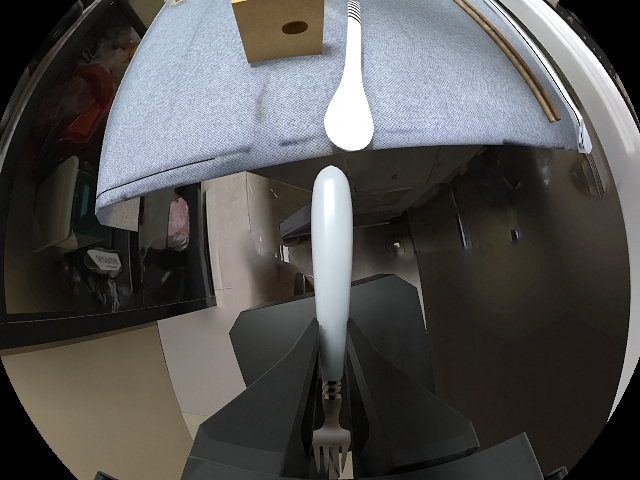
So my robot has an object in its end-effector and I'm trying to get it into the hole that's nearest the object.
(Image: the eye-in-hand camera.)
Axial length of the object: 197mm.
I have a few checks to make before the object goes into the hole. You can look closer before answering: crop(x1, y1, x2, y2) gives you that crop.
crop(90, 0, 450, 360)
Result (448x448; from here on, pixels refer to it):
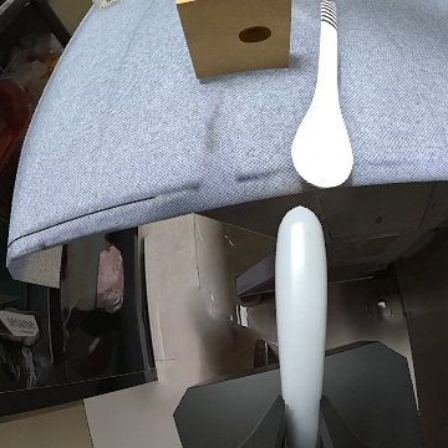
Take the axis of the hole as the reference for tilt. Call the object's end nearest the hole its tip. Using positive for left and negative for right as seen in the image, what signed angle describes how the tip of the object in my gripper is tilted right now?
-7°
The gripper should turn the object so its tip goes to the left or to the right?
So the tip goes to the left.
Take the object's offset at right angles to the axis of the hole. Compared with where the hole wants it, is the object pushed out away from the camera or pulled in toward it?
Pushed out
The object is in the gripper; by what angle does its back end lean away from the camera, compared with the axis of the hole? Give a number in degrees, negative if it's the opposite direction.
11
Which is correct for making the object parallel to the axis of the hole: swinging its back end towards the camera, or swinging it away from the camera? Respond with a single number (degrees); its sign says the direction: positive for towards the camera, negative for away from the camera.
11
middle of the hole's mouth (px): (255, 34)
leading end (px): (300, 206)
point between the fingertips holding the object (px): (301, 407)
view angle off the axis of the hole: 30 deg
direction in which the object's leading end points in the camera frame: [-0.01, -1.00, -0.05]
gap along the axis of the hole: 106 mm
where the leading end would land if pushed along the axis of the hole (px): (269, 41)
